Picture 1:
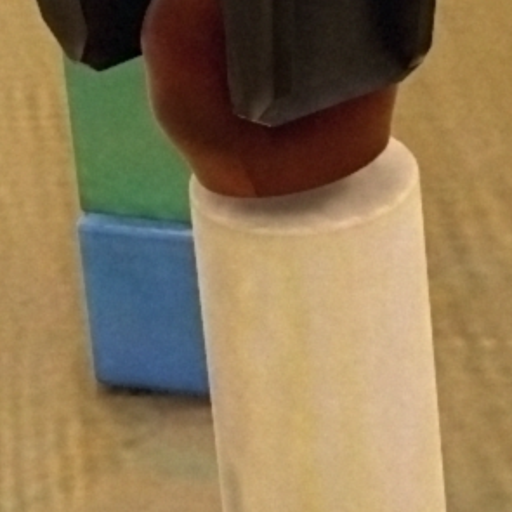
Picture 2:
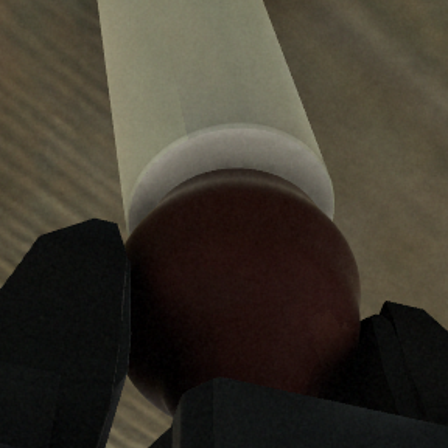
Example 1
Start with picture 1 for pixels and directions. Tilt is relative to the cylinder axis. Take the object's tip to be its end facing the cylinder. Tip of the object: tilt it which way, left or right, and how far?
7.0° to the left
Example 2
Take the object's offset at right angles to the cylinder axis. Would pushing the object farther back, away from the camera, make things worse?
No
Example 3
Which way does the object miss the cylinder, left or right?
left
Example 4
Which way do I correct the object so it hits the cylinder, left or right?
right
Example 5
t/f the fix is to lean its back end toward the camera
true
